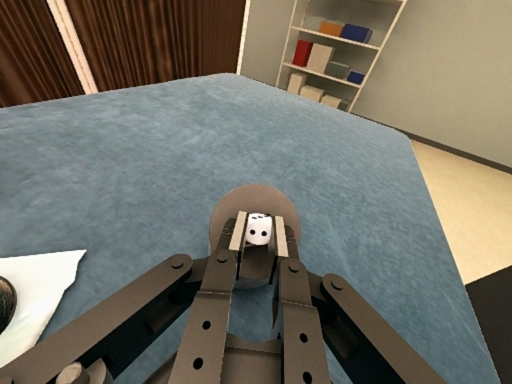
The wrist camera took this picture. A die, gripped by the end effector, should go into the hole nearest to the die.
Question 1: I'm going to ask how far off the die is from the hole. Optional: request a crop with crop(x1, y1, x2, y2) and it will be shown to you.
crop(220, 180, 320, 280)
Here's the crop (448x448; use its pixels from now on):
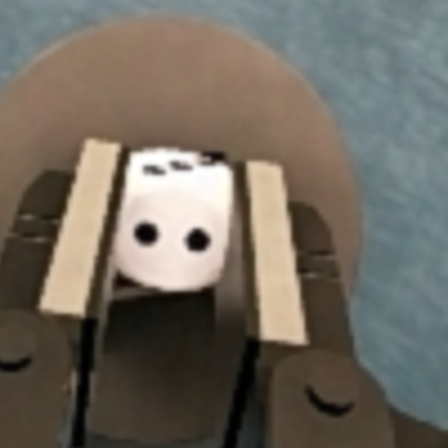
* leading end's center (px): [174, 199]
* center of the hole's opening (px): [167, 223]
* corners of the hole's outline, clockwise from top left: [95, 161], [225, 150], [237, 284], [106, 300]
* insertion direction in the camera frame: [-0.21, 0.13, 0.97]
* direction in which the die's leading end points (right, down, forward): [0.04, -0.16, 0.99]

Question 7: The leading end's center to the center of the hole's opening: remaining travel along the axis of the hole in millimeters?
Unclear from nearly end-on: roughly 0 to 7 mm. A side view would help.
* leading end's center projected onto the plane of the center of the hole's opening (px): [169, 198]
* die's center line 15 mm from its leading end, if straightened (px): [197, 203]

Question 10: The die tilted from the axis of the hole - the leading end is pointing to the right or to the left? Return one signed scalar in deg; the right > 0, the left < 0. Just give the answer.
14

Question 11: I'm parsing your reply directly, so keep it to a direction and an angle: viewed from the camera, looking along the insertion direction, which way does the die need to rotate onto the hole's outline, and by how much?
counterclockwise 11°

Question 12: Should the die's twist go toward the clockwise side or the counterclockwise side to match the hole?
counterclockwise

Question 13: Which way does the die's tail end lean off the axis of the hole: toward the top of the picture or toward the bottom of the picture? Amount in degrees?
down, 17 degrees

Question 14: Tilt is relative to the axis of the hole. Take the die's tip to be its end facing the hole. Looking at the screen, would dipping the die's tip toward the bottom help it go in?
Yes

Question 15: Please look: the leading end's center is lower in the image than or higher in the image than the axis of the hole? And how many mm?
higher, 4 mm

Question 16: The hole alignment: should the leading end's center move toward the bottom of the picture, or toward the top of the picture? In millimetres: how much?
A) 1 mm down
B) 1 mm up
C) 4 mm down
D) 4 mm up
C
